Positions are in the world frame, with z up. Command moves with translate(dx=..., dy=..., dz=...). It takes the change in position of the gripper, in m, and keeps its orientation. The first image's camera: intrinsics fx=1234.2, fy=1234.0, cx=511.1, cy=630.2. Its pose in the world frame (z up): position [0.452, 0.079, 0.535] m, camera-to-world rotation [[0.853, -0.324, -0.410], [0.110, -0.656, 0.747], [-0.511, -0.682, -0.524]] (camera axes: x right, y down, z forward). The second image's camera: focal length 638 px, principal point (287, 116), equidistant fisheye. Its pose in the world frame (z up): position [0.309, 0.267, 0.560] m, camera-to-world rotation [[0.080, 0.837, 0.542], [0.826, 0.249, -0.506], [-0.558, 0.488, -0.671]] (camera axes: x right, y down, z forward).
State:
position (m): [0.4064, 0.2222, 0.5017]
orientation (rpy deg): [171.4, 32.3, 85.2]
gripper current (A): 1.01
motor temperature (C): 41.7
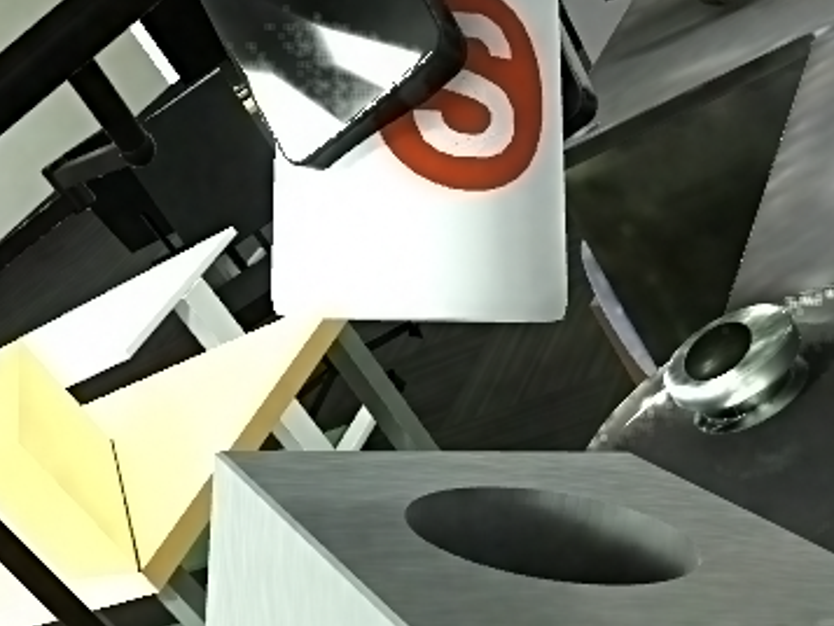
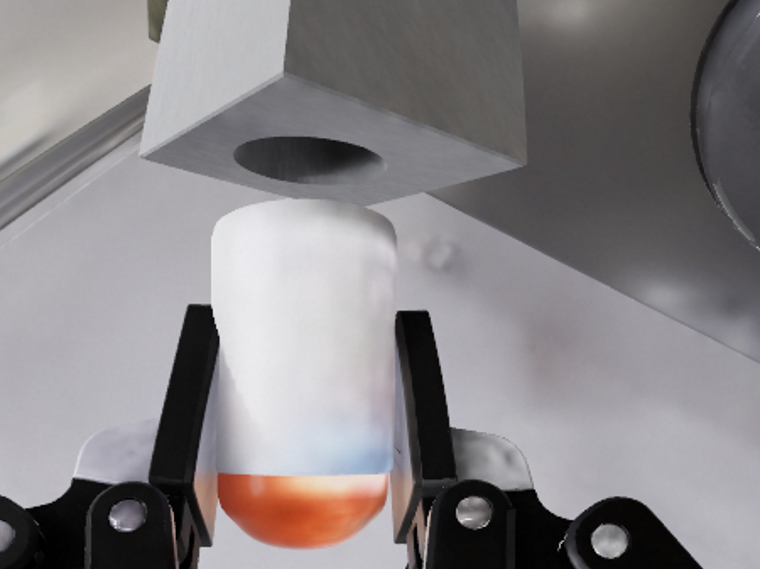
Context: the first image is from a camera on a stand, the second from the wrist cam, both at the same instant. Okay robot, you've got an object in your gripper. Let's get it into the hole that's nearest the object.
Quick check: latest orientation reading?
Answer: [171.4, 32.3, 85.2]
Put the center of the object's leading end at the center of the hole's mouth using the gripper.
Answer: translate(dx=0.0055, dy=-0.0154, dz=-0.0255)
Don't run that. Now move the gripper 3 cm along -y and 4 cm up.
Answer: translate(dx=0.0000, dy=-0.0300, dz=0.0400)
